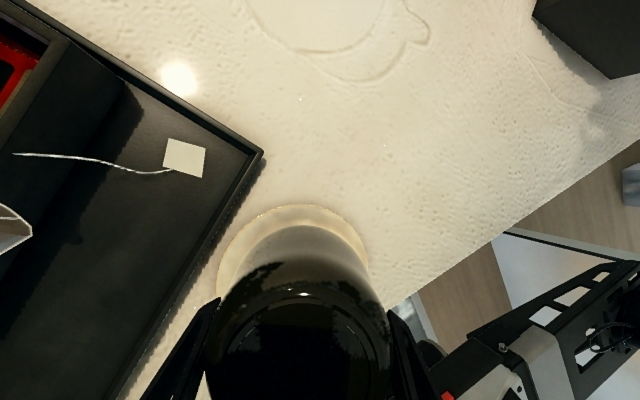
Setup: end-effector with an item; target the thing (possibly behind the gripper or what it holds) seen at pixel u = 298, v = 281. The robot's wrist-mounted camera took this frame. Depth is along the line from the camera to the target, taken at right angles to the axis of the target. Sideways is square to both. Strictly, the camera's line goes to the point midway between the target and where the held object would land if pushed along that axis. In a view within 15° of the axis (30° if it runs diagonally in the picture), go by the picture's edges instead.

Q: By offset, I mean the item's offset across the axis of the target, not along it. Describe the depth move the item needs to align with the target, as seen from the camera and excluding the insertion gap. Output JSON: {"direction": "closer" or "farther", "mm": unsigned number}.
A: {"direction": "farther", "mm": 1.4}
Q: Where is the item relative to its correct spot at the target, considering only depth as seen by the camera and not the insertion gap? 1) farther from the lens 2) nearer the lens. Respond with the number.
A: 2
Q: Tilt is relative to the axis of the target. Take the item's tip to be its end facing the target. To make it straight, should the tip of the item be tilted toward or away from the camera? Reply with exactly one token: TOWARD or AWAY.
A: TOWARD
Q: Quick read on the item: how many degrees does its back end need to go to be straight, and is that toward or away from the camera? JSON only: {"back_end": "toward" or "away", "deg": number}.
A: {"back_end": "away", "deg": 11}
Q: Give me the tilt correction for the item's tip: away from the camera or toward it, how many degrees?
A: Toward the camera, 11°
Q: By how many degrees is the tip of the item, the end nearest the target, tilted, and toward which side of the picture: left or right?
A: 10° to the right
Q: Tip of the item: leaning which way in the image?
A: Right
